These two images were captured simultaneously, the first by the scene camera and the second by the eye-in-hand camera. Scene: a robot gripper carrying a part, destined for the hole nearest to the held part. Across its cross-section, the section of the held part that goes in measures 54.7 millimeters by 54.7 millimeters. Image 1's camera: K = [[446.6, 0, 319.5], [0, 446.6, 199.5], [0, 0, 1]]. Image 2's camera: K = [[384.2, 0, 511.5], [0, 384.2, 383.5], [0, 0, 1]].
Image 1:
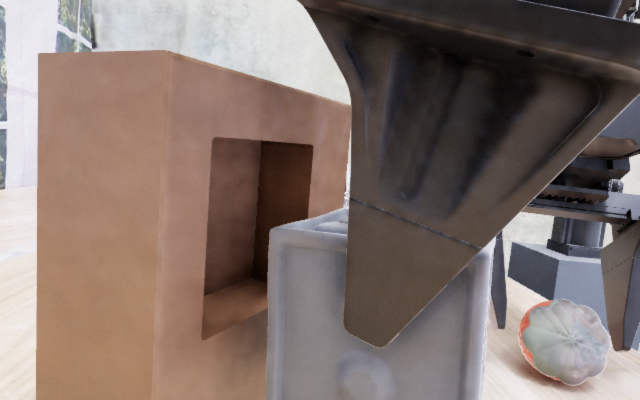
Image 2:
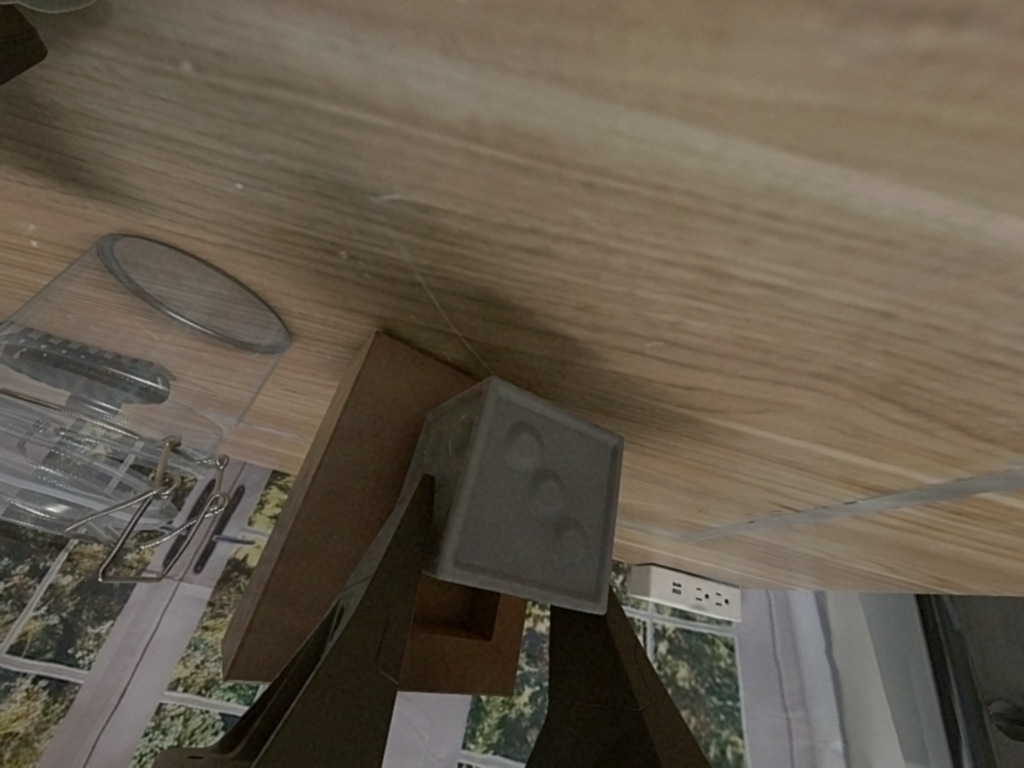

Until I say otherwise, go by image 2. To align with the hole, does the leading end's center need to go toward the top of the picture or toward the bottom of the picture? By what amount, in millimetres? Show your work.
Leading end at (468, 496), hole at (451, 555)
Gap along the axis ≈ 13.6 mm
Pushed straight in, it lands at (452, 498)
Its miss has a component of 57.4 px toward the top of the picture
Scale that way ≈ 2.54 px/mm
Offset = 57.4 / 2.54 = 22.6 mm
Final answer: Down, 22.6 mm
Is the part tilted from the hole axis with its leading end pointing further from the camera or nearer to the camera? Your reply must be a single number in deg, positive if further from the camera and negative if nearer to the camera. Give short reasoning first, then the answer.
If it were straight, the part would be seen about 30° from end-on
It's seen about 25° from end-on
Its tail end leans 30 - 25 = 5° nearer to the camera, so its leading end points further from the camera
Final answer: 5
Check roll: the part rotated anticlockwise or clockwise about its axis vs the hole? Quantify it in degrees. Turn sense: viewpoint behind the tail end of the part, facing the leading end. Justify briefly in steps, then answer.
Across its leading end, its midline runs from (449, 569) to (485, 433)
Matched to the hole, that would run from (449, 569) to (485, 433)
So it's rolled about 0°
Final answer: 0°
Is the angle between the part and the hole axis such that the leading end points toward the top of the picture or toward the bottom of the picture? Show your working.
Leading end at (468, 496)
50 mm back along its center line: (540, 494)
If it were straight, that would be at (551, 489)
The difference has a component of 5.9 px toward the bottom of the picture
At about 3.44 px/mm, that's 5.9 / 3.44 = 1.7 mm
Its tail end leans asin(1.7 / 50) = 2° that way, so its leading end points toward the top of the picture
Final answer: Up
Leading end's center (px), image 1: (306, 298)
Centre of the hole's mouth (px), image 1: (265, 228)
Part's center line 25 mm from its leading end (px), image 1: (381, 311)
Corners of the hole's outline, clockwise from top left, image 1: (212, 136), (313, 144), (301, 290), (201, 342)
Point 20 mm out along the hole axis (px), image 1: (321, 239)
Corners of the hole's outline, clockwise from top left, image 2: (411, 468), (517, 505), (491, 641), (361, 624)
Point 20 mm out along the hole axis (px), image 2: (476, 559)
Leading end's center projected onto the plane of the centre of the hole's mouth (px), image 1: (271, 289)
